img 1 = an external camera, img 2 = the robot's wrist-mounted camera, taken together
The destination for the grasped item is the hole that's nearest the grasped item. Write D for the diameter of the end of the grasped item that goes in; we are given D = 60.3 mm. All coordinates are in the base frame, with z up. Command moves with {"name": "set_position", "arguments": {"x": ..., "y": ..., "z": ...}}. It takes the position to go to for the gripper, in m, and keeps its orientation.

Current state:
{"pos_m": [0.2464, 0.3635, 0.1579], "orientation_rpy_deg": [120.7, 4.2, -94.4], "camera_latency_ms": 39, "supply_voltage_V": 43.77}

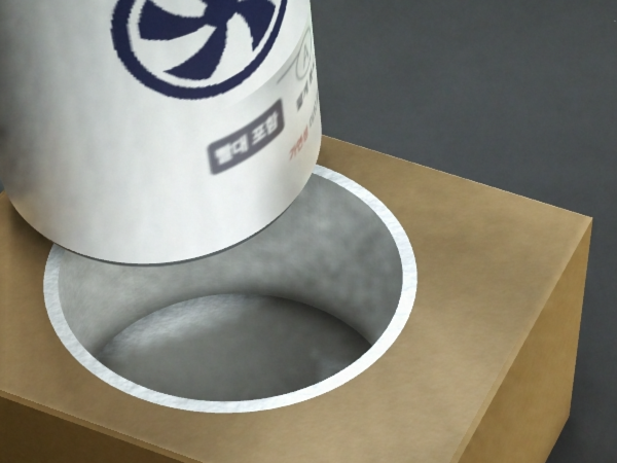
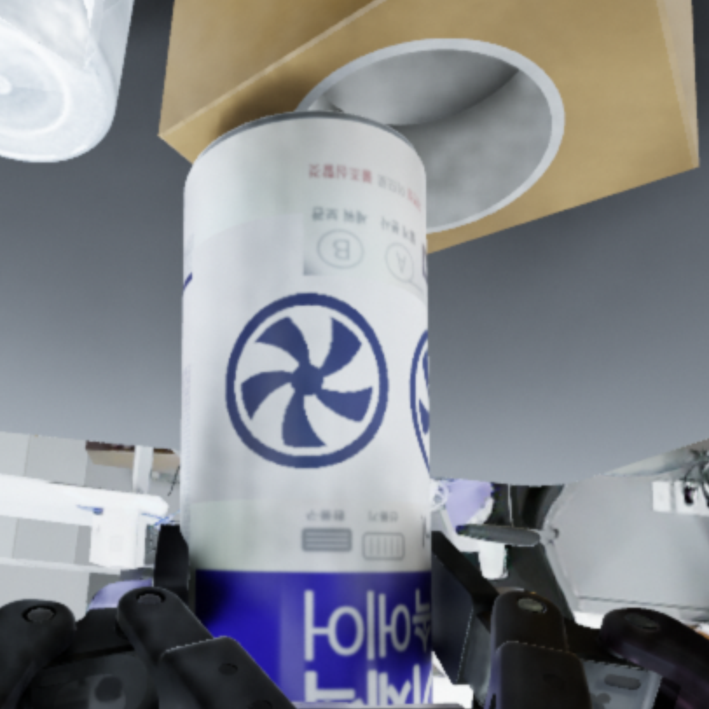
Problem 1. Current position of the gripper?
[0.2464, 0.3635, 0.1579]
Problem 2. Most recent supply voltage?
43.77 V
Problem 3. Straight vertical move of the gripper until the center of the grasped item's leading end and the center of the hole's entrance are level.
{"name": "set_position", "arguments": {"x": 0.2464, "y": 0.3635, "z": 0.1490}}
